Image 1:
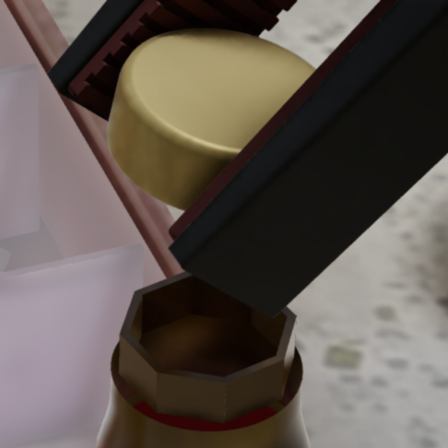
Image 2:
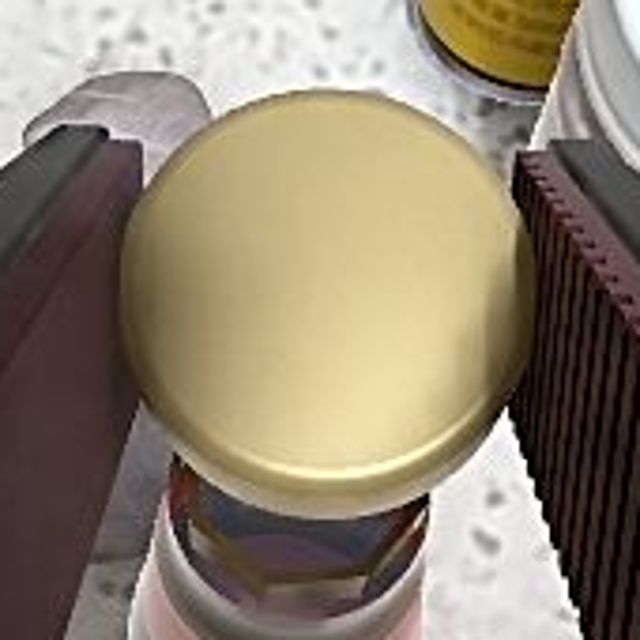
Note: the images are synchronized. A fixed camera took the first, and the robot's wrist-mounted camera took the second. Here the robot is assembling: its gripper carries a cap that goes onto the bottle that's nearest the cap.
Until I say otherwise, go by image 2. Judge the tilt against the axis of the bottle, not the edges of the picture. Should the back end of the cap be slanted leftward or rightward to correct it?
It should be slanted rightward.

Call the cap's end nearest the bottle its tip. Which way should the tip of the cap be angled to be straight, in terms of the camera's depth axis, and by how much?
Toward the camera, 9°

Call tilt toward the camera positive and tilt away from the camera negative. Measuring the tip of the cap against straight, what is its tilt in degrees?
-9°
